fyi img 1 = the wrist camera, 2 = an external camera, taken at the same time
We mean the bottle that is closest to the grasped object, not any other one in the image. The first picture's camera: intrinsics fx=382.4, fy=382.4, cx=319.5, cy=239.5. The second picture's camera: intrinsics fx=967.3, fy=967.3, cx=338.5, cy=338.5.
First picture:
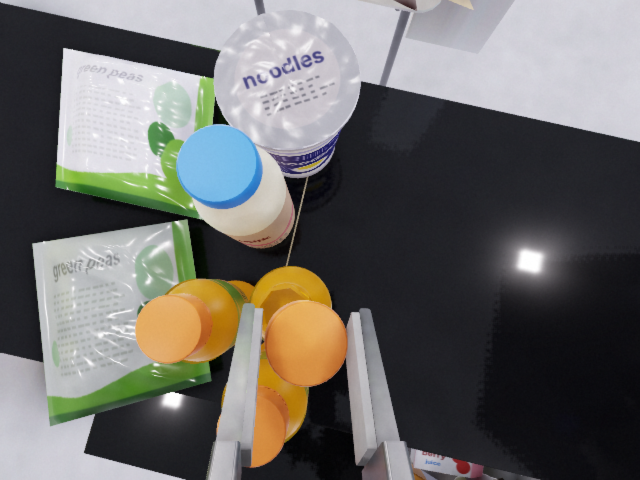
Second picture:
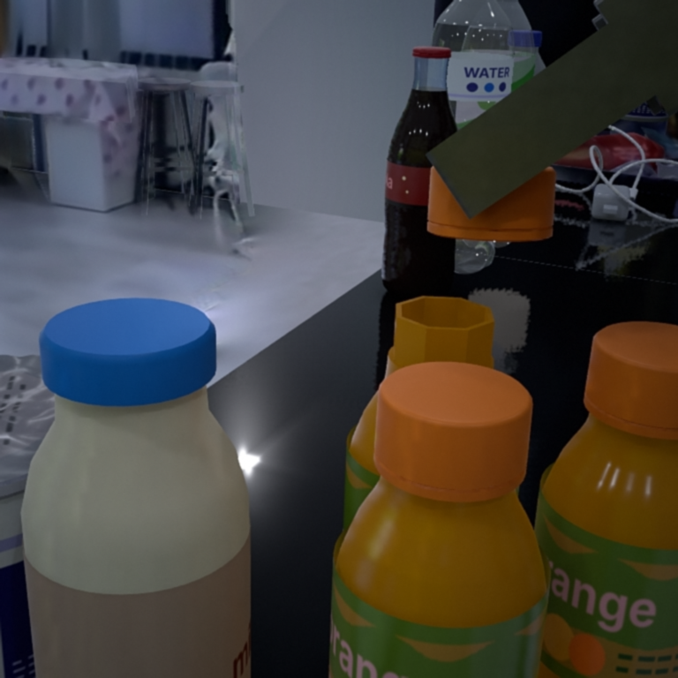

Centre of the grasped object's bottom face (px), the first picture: (302, 338)
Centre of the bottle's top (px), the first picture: (283, 312)
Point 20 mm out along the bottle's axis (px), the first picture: (279, 316)
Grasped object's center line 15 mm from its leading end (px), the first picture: (306, 342)
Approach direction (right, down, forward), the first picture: [0.00, 0.11, 0.99]
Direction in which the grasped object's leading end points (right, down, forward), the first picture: [-0.14, 0.15, 0.98]
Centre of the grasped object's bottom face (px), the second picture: (489, 234)
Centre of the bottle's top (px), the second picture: (444, 312)
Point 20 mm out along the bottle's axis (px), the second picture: (449, 238)
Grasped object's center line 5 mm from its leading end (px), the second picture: (490, 215)
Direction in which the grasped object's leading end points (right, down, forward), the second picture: [-0.03, 0.97, 0.23]
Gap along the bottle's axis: 19.3 mm
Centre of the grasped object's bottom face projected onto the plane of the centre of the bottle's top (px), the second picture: (482, 303)
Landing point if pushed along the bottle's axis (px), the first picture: (304, 332)

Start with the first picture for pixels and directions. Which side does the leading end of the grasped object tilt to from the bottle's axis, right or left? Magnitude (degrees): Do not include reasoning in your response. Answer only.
Left, 8°

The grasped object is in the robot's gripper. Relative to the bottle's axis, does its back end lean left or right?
Right

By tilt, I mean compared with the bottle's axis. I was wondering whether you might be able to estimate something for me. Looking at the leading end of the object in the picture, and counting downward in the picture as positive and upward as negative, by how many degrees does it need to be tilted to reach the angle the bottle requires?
-2°

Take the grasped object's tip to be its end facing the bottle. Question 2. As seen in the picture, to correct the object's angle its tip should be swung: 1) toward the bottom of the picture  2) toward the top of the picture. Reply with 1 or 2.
2

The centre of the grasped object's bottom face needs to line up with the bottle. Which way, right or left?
Left

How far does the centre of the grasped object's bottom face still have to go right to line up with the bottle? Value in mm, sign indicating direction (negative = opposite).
-10.0

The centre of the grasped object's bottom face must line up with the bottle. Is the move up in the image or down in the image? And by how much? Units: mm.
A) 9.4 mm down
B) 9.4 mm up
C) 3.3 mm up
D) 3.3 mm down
B

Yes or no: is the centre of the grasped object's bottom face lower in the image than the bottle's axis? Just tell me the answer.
Yes

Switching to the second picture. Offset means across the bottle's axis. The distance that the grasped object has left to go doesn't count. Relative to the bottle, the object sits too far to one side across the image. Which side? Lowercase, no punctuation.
right

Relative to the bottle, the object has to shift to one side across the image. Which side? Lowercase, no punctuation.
left
